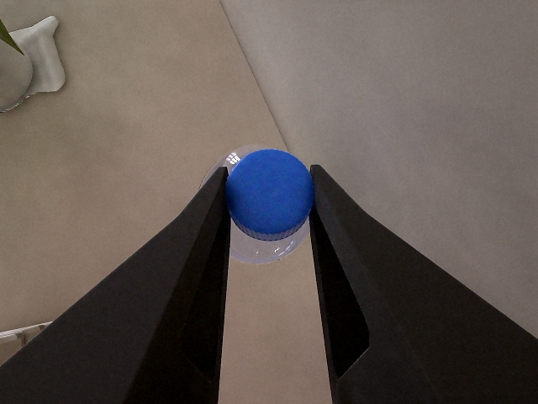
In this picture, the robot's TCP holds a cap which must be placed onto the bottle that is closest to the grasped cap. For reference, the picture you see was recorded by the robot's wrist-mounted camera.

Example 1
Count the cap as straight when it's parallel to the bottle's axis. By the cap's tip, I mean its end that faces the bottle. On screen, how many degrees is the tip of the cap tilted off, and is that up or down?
3°, down

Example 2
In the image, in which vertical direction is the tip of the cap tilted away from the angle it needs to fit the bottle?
Down

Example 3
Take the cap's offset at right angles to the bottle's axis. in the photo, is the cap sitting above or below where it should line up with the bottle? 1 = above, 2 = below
2

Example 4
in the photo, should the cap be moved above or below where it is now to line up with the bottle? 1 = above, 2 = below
1

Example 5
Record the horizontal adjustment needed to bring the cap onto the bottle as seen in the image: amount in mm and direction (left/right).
5.6 mm left

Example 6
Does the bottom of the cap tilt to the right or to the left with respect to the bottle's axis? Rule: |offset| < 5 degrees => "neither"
neither
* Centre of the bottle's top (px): (254, 175)
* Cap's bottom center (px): (269, 200)
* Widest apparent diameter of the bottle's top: 67 px
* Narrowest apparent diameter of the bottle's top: 63 px
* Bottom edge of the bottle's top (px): (254, 208)
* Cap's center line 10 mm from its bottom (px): (269, 191)
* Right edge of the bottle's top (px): (287, 175)
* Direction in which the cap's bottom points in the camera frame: [-0.01, 0.27, 0.96]
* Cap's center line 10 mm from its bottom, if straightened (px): (270, 193)
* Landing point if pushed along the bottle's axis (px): (269, 203)
